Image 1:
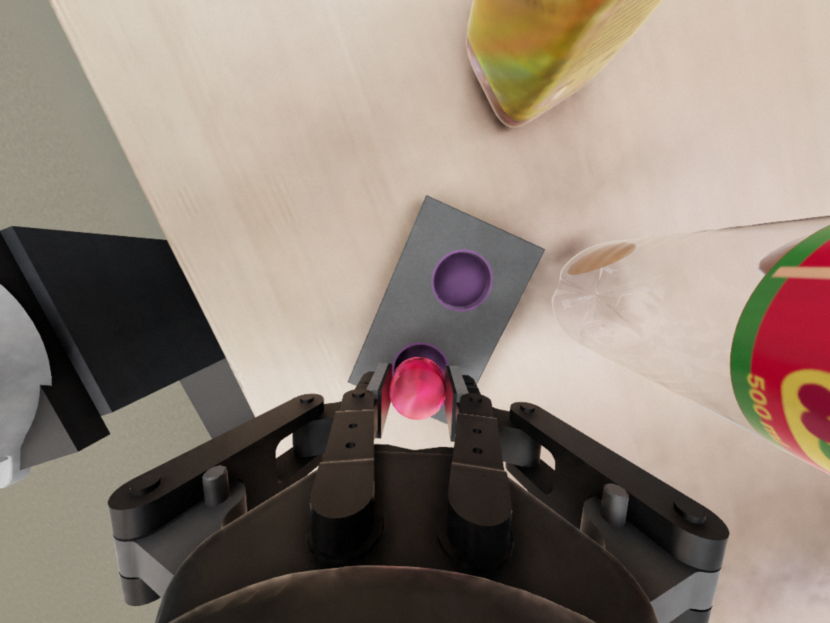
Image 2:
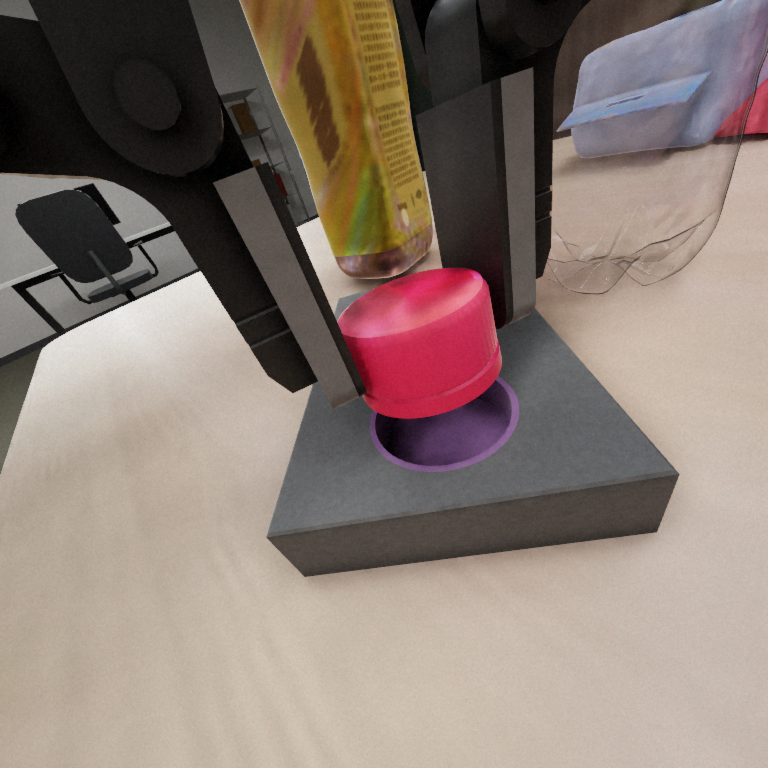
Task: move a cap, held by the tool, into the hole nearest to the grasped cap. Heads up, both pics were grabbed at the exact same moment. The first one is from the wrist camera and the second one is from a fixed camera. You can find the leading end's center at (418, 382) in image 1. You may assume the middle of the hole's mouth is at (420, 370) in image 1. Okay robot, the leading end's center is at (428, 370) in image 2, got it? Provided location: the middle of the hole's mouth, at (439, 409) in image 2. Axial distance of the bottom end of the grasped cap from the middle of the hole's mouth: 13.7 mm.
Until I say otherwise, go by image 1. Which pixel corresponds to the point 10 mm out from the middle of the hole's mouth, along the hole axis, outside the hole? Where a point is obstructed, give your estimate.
(420, 377)
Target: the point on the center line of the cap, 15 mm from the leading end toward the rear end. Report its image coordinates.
(417, 392)
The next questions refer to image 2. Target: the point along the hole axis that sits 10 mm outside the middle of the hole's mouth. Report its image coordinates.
(431, 377)
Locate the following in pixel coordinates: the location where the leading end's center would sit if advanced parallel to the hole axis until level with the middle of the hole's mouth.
(439, 415)
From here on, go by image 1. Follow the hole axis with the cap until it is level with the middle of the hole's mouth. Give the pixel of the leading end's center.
(418, 373)
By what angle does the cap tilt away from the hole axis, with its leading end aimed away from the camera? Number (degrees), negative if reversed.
3
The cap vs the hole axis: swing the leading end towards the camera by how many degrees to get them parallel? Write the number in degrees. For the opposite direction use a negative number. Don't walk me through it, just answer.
3
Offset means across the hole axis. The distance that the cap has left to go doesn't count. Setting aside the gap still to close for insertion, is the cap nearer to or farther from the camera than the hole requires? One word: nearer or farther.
farther
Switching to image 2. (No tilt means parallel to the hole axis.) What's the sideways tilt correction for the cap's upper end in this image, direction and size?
Right, 2°
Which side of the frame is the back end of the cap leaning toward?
Left
